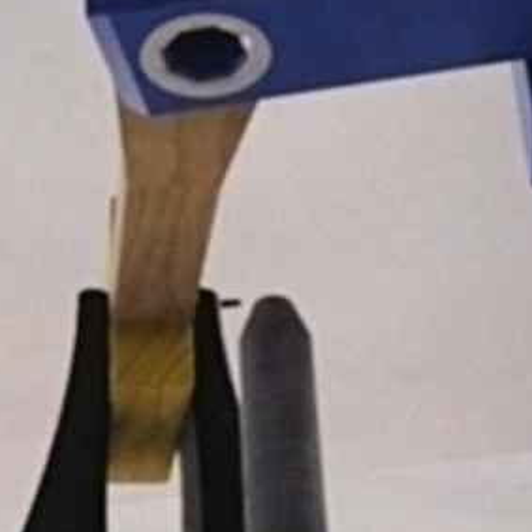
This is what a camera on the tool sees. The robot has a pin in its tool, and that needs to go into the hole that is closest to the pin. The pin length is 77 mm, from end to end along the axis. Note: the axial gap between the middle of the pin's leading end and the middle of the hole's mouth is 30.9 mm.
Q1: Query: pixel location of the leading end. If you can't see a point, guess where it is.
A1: [272, 305]
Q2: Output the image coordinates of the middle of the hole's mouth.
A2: [205, 56]
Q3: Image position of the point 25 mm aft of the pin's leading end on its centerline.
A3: [285, 504]
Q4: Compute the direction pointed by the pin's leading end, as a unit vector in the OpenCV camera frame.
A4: [-0.04, -0.82, 0.57]
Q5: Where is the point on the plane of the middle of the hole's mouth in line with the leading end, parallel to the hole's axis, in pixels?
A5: [252, 73]
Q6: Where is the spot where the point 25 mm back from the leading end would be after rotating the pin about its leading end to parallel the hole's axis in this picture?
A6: [291, 524]
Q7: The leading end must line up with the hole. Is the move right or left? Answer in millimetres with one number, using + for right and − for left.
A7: -5.3
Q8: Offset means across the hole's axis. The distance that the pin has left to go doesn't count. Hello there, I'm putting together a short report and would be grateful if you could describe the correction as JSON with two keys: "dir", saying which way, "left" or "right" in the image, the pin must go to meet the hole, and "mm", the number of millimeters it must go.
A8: {"dir": "left", "mm": 5.3}
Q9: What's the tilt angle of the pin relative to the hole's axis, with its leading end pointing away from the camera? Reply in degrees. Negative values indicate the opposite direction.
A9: 11
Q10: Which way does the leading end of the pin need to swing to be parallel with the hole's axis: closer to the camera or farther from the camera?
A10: closer
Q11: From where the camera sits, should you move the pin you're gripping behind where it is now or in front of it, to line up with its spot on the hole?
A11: In front
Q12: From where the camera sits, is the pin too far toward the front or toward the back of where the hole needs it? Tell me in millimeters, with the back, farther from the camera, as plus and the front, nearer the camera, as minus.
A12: +3.7 mm
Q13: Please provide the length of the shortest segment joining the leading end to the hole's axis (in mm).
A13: 6.5 mm
